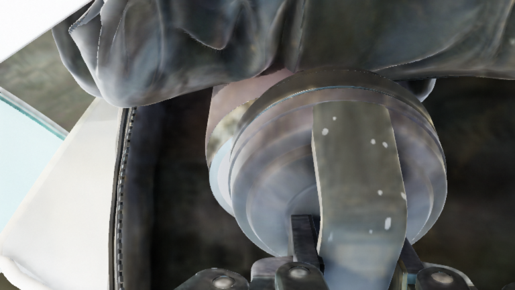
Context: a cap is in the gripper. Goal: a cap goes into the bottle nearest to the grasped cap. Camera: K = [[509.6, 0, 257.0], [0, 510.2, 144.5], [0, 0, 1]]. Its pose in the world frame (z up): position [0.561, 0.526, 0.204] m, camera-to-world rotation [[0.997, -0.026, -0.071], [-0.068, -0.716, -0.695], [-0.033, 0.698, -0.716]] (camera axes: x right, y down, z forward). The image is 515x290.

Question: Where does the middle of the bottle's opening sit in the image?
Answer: [295, 182]
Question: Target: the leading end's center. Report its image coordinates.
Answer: [329, 141]
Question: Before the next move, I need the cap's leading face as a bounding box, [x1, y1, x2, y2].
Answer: [241, 66, 420, 202]
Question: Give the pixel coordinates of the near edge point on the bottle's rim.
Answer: [289, 124]
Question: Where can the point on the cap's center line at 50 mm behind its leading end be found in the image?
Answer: [342, 243]
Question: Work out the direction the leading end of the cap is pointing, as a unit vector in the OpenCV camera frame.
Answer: [0.02, -0.65, 0.76]
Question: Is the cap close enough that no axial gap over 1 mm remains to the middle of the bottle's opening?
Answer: No
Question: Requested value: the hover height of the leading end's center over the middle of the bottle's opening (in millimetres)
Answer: 7.7 mm
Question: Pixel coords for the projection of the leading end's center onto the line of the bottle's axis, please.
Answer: [295, 195]
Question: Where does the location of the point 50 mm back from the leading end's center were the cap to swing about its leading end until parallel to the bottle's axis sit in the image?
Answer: [340, 249]
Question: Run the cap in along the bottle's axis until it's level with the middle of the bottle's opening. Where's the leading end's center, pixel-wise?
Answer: [328, 128]
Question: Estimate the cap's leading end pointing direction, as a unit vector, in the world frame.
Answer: [-0.01, -0.06, -1.00]
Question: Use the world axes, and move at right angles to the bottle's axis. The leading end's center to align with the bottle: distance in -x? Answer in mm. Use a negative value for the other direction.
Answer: 13.9
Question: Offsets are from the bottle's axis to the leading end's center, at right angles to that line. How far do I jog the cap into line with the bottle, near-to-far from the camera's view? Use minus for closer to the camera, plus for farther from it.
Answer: +31.5 mm
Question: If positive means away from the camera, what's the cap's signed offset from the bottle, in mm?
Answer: -31.5 mm
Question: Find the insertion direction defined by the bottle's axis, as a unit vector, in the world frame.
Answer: [0.00, 0.00, -1.00]
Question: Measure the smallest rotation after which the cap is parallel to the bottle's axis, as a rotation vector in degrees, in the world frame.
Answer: [3, -1, 0]
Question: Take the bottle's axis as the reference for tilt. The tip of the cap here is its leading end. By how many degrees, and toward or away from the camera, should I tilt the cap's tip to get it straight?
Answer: 3 degrees, toward the camera.
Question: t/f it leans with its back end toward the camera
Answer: true
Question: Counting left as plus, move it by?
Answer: 15.3 mm
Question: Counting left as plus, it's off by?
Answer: -15.3 mm
